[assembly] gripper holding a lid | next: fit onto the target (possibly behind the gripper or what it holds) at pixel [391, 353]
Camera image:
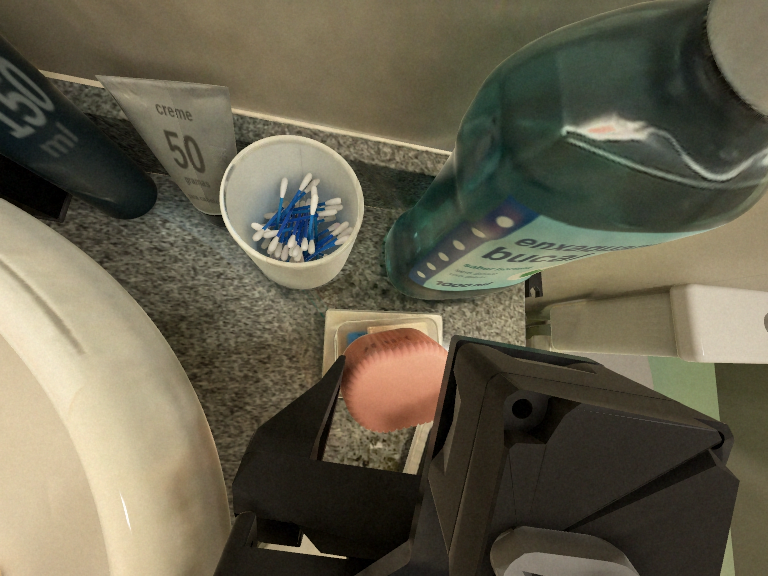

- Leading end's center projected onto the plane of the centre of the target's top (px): [382, 364]
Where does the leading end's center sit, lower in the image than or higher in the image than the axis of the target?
Lower
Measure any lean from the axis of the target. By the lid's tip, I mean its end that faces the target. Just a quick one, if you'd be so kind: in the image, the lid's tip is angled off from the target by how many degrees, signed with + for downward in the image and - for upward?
-9°
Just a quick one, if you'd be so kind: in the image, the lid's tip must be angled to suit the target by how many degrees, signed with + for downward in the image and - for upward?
+9°
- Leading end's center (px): [389, 367]
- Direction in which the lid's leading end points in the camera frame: [-0.22, 0.00, 0.98]
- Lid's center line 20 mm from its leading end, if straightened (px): [397, 370]
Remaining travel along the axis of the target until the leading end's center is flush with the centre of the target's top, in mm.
Can't tell exactly from nearly end-on: about 16 to 41 mm. A look from the side would help.
